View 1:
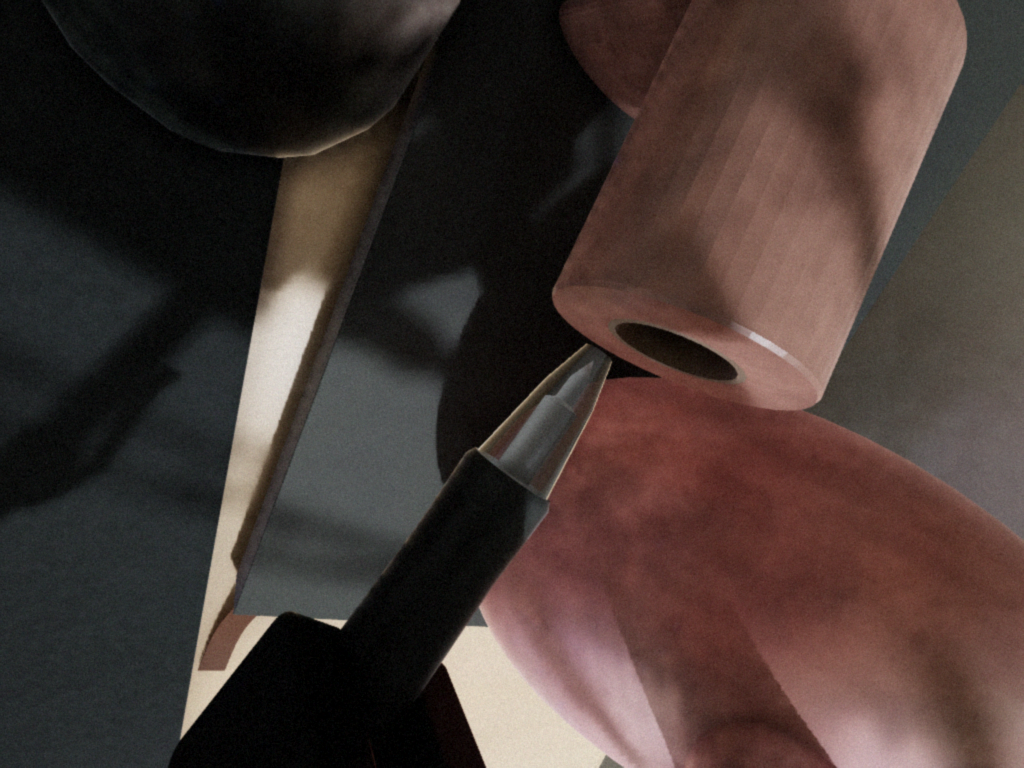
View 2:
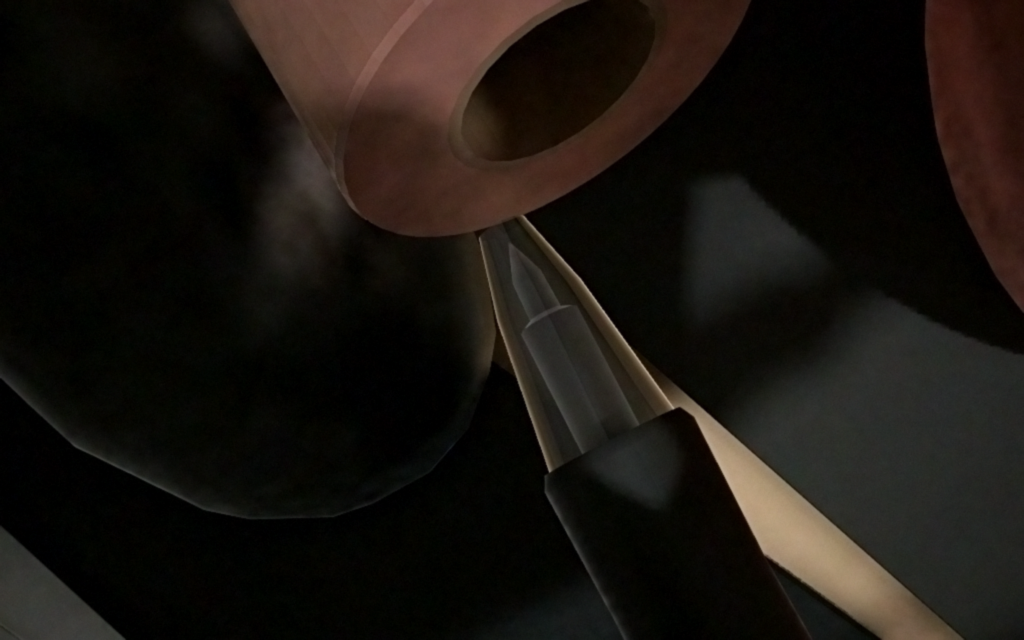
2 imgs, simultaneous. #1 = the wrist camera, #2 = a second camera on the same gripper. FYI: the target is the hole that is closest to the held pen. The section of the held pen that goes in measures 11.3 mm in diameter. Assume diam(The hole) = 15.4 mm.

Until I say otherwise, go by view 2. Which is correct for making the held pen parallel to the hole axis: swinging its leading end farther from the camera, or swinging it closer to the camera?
farther
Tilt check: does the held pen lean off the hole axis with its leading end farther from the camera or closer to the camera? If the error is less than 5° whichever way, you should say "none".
closer
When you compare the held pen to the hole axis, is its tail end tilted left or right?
left
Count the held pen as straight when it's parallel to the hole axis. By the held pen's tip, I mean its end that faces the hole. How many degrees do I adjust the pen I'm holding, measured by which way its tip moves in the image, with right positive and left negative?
-6°
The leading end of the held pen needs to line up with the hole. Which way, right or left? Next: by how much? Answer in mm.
right, 9.0 mm
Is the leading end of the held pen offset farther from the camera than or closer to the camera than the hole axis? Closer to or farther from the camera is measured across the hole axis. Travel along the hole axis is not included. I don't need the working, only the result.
farther
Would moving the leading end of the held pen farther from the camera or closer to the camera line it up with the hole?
closer
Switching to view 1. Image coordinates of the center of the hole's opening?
[674, 352]
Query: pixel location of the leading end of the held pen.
[598, 352]
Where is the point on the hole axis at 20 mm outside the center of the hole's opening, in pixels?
[605, 502]
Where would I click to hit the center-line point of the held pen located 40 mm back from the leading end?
[390, 644]
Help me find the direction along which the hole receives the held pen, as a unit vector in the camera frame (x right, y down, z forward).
[0.43, -0.90, 0.09]
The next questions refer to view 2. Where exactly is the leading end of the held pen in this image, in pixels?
[501, 228]
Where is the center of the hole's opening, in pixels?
[559, 84]
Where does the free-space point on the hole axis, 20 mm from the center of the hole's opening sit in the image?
[725, 316]
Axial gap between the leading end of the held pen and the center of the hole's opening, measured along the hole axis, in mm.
4.9 mm
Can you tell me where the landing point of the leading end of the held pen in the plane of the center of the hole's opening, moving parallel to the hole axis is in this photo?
[468, 176]
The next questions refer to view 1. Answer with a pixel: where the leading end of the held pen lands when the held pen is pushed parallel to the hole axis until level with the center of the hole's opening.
[616, 315]
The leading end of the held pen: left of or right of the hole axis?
left
